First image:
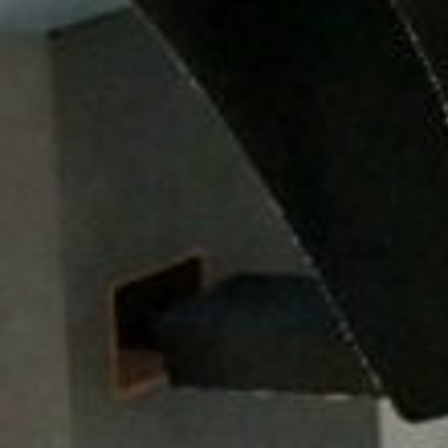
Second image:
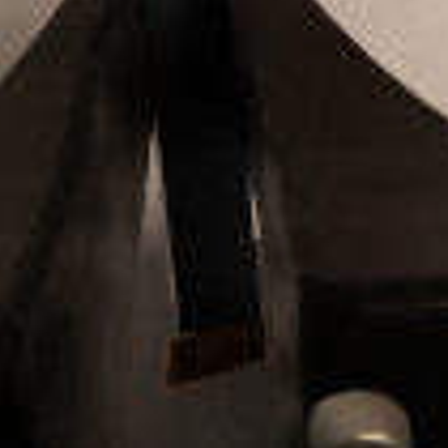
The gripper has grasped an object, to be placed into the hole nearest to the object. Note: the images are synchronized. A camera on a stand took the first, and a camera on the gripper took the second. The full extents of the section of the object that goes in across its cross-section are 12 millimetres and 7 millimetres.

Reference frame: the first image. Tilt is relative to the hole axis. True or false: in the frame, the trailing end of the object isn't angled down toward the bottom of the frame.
True

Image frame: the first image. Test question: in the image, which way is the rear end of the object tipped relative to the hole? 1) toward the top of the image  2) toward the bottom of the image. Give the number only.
1

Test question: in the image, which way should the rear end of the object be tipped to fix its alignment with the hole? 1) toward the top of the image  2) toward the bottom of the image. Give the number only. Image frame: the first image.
2

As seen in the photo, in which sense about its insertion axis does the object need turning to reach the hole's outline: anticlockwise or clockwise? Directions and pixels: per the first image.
clockwise

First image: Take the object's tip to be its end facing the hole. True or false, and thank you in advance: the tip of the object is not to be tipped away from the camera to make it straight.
True

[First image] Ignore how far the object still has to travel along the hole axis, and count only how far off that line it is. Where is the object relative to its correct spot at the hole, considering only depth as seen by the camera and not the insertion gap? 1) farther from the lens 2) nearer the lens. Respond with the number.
2
